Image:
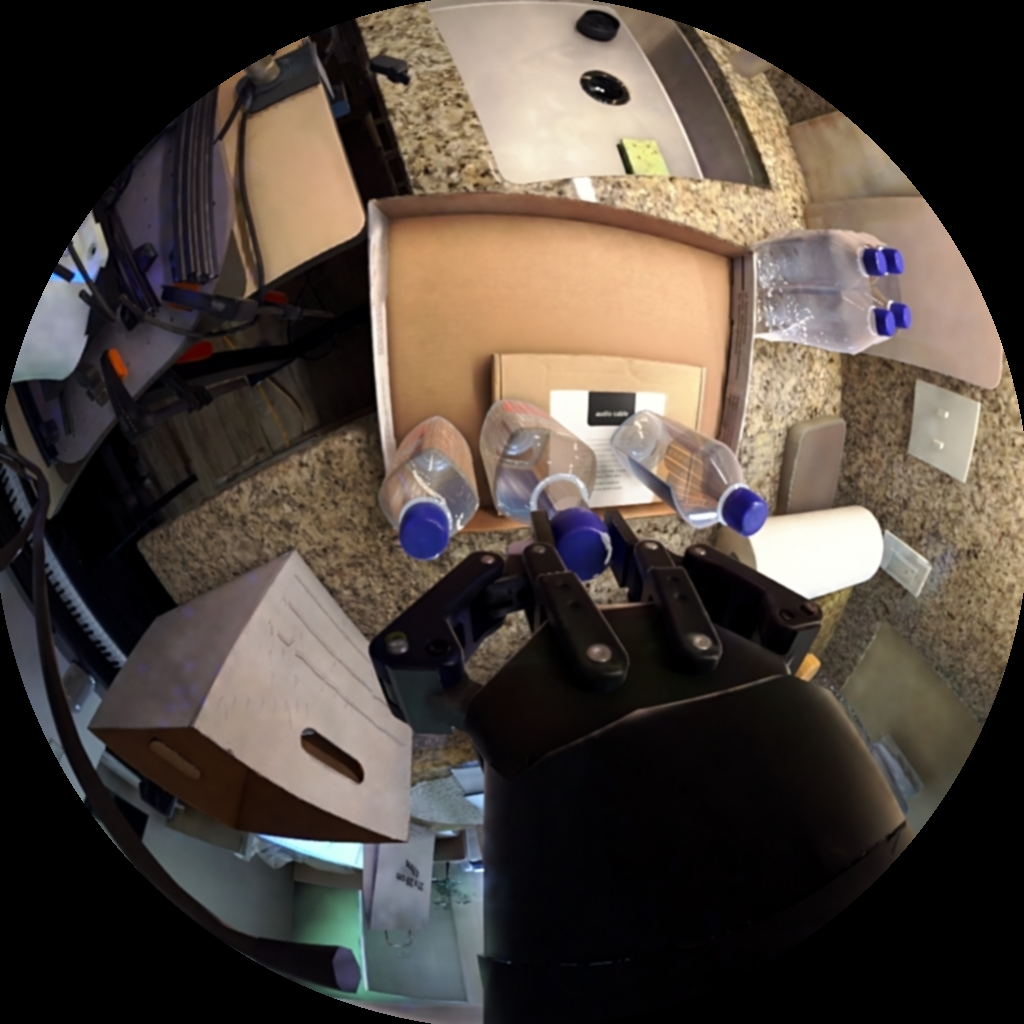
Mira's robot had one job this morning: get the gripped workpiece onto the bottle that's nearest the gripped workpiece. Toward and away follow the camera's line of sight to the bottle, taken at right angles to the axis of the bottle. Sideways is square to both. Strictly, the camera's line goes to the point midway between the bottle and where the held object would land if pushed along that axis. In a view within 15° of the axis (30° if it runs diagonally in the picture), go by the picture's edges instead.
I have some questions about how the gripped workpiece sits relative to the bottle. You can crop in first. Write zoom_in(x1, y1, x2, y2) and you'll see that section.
zoom_in(510, 490, 610, 590)
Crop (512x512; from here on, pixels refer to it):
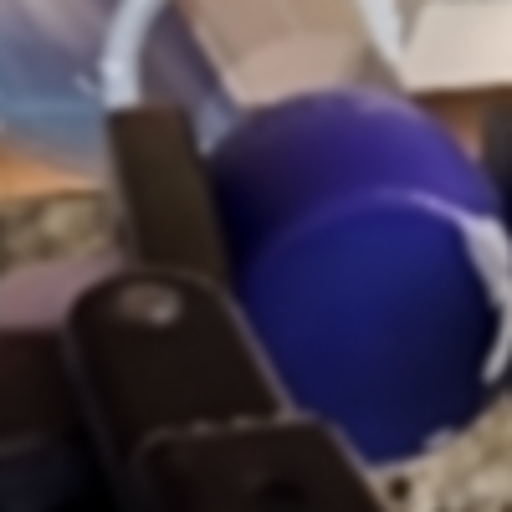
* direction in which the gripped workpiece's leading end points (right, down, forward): [-0.04, -0.38, 0.93]
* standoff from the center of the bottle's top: 13.0 mm
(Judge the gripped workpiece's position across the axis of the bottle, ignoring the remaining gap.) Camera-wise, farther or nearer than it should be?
Farther
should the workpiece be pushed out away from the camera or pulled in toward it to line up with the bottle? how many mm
pulled in toward the camera, 1.4 mm
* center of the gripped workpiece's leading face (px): x=326, y=229
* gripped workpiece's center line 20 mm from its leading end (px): x=372, y=332
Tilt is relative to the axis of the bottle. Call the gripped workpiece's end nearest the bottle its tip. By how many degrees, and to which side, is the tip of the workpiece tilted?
3.3° to the right
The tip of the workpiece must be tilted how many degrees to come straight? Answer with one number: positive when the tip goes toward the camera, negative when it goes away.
+7.7°
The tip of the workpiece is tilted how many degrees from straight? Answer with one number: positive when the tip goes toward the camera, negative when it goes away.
-7.7°
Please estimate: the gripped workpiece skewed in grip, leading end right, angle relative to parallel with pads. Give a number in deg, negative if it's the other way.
-1.8
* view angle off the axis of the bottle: 33.2°
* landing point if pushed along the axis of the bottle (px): x=287, y=163
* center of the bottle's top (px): x=304, y=139
